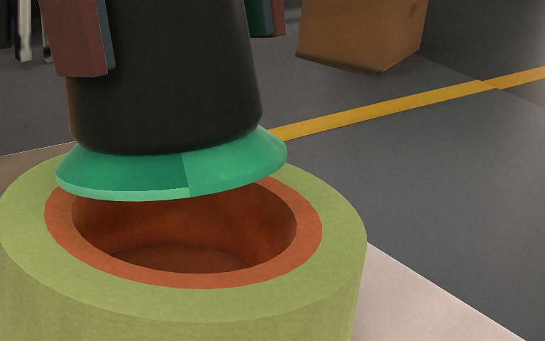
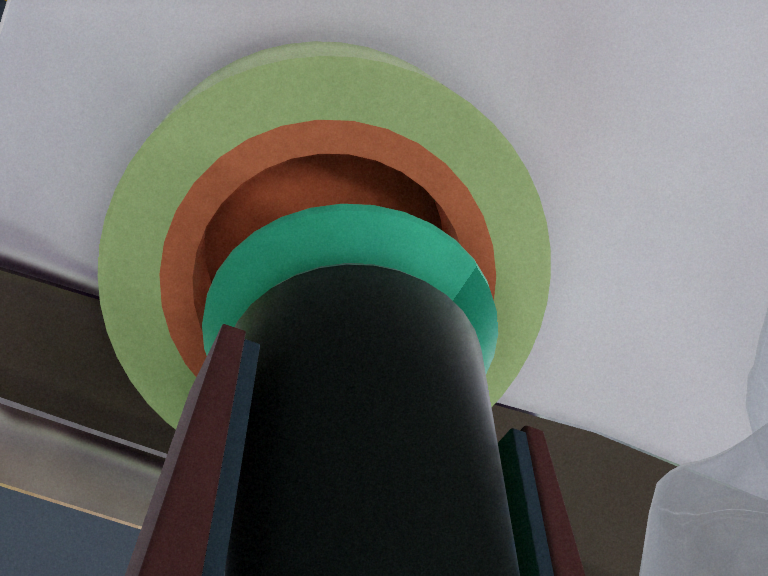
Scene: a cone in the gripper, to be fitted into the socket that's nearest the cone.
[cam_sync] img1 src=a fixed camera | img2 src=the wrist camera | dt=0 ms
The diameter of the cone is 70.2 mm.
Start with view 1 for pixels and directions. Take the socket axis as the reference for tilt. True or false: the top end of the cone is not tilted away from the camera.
False

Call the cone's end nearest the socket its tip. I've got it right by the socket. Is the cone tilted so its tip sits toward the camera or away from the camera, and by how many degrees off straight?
Tip toward the camera, 9.6°

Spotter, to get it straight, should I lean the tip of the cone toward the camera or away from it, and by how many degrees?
Away from the camera, 9.6°

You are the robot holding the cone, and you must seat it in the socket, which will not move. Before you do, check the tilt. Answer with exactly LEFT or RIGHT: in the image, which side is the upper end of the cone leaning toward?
LEFT

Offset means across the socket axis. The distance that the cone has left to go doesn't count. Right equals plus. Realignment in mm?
5 mm

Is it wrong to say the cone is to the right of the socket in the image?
Yes

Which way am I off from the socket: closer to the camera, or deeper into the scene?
Closer to the camera.

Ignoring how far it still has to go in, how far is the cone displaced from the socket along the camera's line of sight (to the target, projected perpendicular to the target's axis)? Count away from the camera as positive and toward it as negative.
-1 mm

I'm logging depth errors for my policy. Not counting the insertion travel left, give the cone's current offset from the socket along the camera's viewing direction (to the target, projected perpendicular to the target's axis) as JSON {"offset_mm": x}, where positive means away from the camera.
{"offset_mm": -1}
